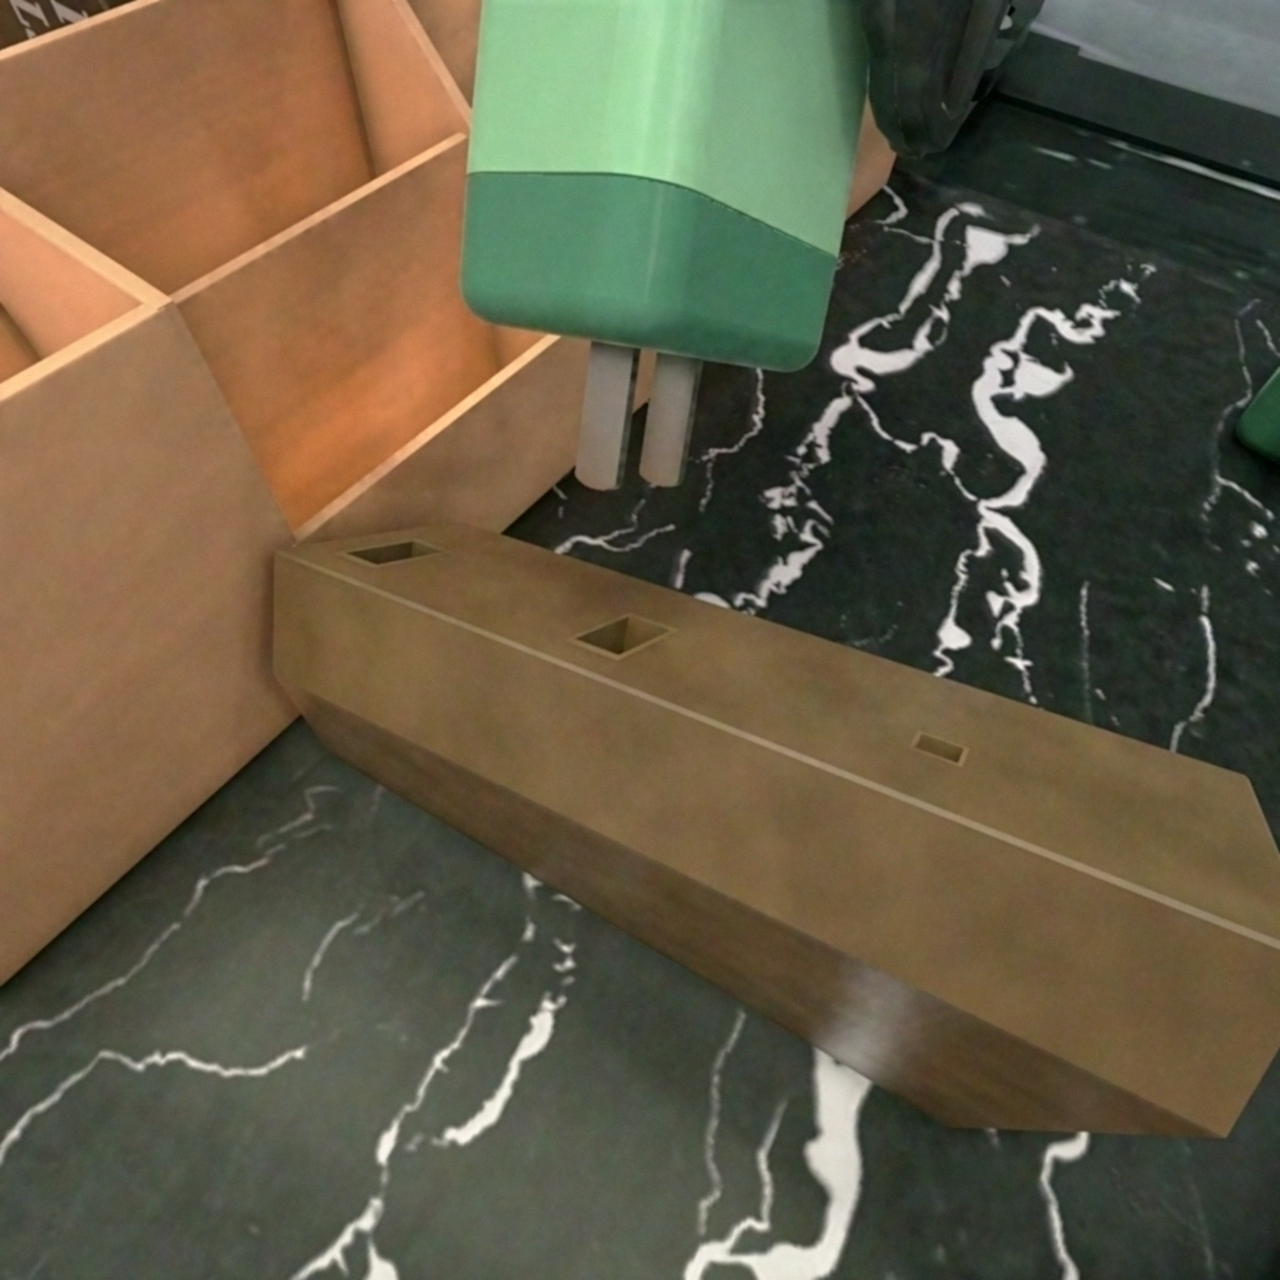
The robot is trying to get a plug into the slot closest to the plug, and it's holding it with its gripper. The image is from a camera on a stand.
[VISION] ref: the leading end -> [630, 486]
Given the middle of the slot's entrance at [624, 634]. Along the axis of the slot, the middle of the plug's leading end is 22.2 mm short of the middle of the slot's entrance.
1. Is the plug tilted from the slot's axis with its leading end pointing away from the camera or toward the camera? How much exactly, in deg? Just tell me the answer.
Toward, 1°
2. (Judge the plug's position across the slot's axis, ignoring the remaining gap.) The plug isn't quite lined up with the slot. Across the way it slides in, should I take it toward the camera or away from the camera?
away
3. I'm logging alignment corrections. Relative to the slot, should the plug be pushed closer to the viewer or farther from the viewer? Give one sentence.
It should be pushed farther from the viewer.
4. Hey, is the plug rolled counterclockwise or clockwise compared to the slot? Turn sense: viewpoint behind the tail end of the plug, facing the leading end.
Clockwise
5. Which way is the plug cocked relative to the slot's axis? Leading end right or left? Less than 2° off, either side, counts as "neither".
neither
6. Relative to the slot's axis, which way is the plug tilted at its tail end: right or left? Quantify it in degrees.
Left, 1°
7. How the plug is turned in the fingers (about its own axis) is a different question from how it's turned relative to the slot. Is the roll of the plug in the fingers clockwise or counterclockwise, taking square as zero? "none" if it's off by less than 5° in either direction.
Clockwise
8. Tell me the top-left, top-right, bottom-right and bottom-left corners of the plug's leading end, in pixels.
[572, 483], [643, 480], [682, 490], [614, 494]
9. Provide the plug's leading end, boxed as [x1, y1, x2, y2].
[572, 480, 682, 494]
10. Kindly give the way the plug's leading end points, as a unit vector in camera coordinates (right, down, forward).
[-0.15, 0.93, 0.33]
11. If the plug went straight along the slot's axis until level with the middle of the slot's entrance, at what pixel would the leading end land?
[602, 652]
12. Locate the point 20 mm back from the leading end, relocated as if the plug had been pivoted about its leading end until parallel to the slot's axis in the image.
[658, 314]
